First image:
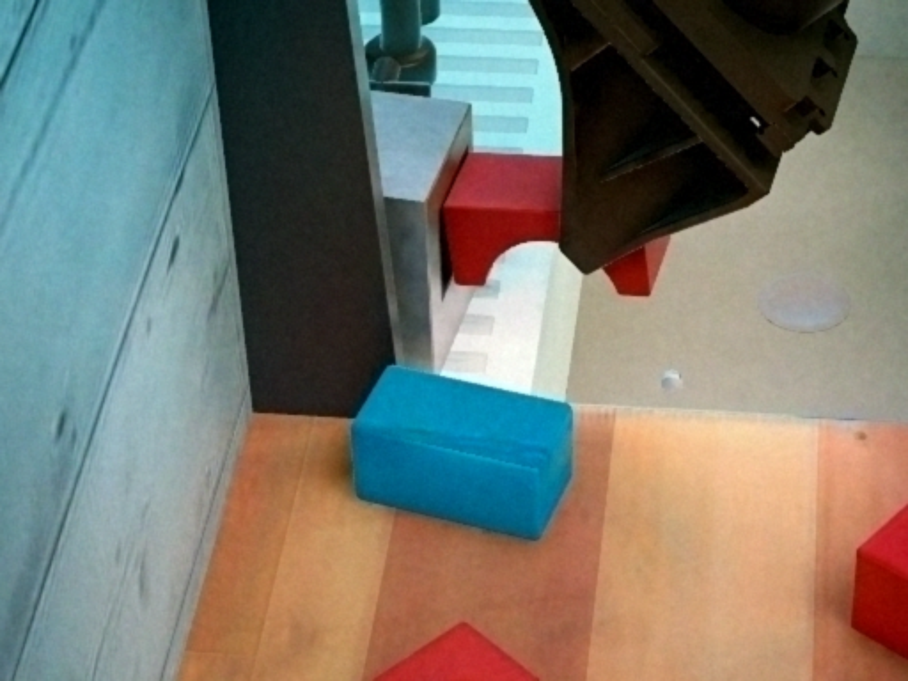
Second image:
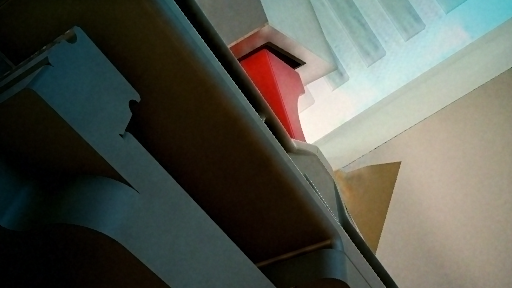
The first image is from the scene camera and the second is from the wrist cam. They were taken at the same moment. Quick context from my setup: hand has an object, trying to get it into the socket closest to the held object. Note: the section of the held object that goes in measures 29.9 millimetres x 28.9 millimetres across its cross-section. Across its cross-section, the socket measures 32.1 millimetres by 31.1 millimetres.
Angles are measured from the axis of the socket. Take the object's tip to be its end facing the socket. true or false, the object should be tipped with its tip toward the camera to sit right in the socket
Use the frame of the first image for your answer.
true
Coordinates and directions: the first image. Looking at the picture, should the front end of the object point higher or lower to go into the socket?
higher
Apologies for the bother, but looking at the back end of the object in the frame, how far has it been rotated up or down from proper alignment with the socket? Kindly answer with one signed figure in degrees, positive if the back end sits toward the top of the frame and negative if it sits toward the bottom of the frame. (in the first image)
+5°
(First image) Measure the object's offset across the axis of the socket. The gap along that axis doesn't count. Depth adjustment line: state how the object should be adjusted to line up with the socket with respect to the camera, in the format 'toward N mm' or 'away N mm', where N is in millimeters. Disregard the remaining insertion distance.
away 1.1 mm
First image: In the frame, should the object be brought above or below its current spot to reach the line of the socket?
Below
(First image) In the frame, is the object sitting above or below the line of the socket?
Above
